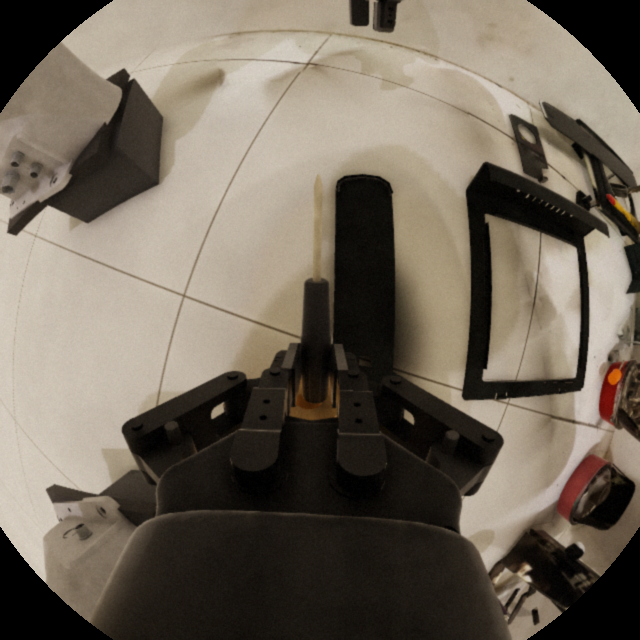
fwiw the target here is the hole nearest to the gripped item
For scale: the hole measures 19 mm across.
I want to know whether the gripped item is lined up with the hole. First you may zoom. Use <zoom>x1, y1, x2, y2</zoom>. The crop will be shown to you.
<zoom>230, 290, 380, 440</zoom>
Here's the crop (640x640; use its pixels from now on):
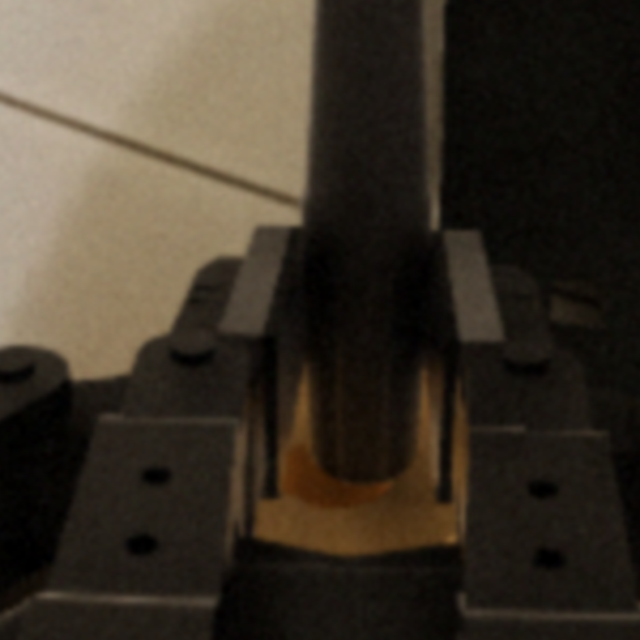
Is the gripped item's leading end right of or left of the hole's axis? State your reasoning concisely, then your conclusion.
Leading end at (364, 456), hole at (334, 471)
Gap along the axis ≈ 2.8 mm
Pushed straight in, it lands at (363, 470)
Its miss has a component of 28.9 px right
Scale that way ≈ 6.25 px/mm
Offset = 28.9 / 6.25 = 4.6 mm
So: Right
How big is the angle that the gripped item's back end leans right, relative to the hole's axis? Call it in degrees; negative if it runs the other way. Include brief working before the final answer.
Leading end at (364, 456)
50 mm back along its center line: (367, 186)
If it were straight, that would be at (374, 165)
The difference has a component of 7.4 px left
At about 7.33 px/mm, that's 7.4 / 7.33 = 1.0 mm
Its back end leans asin(1.0 / 50) = 1° that way, so its leading end points right
So: -1
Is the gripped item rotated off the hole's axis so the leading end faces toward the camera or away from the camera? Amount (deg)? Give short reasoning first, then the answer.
If it were straight, the gripped item would be seen about 53° from end-on
It's seen about 46° from end-on
Its back end leans 53 - 46 = 7° toward the camera, so its leading end points away from the camera
So: Away, 7 deg
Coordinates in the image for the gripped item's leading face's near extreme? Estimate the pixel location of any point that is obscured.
(363, 493)
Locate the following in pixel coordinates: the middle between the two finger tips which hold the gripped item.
(364, 312)
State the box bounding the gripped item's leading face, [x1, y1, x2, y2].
[313, 422, 414, 492]
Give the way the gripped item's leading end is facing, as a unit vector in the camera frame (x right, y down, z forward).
[-0.02, 0.89, 0.46]
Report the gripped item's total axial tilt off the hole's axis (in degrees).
8 deg
